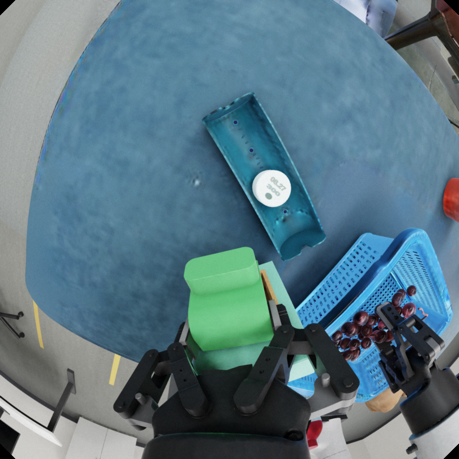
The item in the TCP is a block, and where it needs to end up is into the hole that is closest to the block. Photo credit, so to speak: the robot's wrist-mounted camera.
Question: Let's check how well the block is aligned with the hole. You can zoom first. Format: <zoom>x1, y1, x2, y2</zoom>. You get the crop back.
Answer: <zoom>170, 260, 330, 420</zoom>
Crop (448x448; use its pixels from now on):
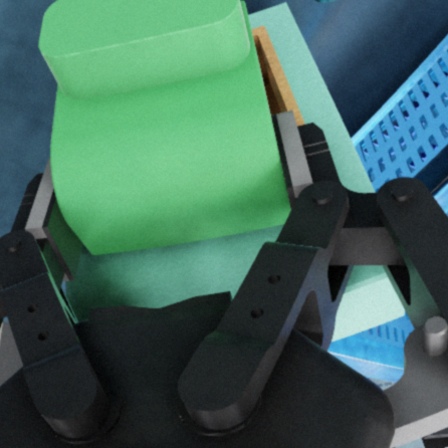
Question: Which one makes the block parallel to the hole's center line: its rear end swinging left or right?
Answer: Left
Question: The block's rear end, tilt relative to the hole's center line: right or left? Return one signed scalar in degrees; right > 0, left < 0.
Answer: 2
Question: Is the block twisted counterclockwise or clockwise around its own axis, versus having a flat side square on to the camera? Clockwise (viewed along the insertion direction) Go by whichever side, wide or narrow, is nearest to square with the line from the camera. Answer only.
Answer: Clockwise
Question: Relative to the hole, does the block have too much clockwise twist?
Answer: Yes.
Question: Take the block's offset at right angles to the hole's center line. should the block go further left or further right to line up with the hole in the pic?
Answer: further right
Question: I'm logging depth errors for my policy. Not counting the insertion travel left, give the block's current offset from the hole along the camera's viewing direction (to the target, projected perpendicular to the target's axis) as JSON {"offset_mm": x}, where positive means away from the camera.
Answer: {"offset_mm": -14.0}
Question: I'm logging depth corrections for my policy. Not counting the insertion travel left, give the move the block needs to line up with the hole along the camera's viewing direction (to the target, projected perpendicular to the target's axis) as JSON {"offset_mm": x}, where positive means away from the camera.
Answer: {"offset_mm": 14.0}
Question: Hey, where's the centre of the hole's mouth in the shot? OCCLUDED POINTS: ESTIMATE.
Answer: [189, 126]
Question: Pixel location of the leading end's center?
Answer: [183, 160]
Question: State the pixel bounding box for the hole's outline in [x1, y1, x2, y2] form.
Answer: [93, 34, 311, 232]
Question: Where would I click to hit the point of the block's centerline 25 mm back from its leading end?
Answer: [164, 115]
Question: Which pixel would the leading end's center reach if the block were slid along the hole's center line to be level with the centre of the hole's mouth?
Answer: [184, 162]
